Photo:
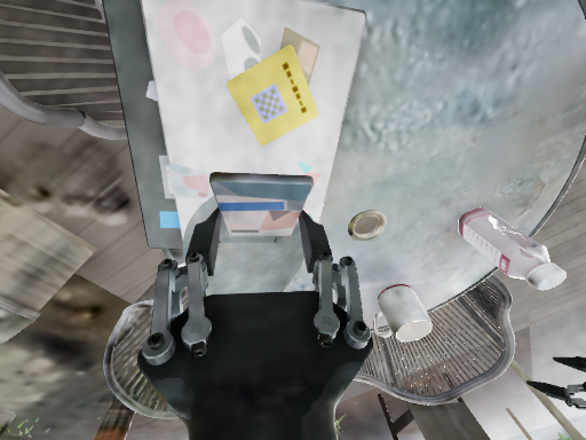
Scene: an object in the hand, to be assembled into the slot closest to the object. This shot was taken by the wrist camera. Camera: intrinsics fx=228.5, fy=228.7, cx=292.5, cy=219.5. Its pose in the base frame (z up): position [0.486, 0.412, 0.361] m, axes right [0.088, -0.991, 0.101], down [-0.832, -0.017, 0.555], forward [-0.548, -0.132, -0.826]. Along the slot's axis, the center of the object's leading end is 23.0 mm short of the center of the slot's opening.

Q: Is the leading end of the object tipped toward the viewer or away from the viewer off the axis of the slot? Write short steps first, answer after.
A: If it were straight, the object would be seen about 20° from end-on
It's seen about 18° from end-on
Its rear end leans 20 - 18 = 2° toward the viewer, so its leading end points away from the viewer
Final answer: Away

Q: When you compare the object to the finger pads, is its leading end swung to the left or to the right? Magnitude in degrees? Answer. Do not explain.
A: 0 degrees

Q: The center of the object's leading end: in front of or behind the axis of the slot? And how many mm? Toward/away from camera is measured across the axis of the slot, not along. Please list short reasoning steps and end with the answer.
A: Leading end at [260, 233], slot at [246, 239]
Gap along the axis ≈ 23.0 mm
Pushed straight in, it lands at [260, 239]
Its miss has a component of 2.0 px toward the viewer
Scale that way ≈ 0.85 px/mm
Offset = 2.0 / 0.85 = 2.4 mm
Final answer: In front, 2.4 mm

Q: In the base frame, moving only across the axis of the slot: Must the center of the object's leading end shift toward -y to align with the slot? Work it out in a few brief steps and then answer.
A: Move to the right ≈ -14.9 mm, along [0.06, -0.99, -0.10]
Move away from the viewer ≈ 2.4 mm, along [0.55, 0.12, -0.83]
y: -14.9 × -0.99 + 2.4 × 0.12 = 15.0 mm
Final answer: No

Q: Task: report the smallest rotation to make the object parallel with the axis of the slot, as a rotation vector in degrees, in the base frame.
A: [-1, 1, 1]

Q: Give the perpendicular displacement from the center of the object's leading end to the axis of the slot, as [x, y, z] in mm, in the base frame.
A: [0.3, 15.1, -0.5]
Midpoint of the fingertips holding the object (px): [261, 208]
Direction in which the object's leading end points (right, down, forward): [-0.15, 0.36, 0.92]
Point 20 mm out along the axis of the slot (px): [245, 233]
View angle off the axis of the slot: 18 degrees
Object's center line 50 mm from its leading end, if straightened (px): [260, 213]
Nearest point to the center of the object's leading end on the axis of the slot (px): [245, 232]
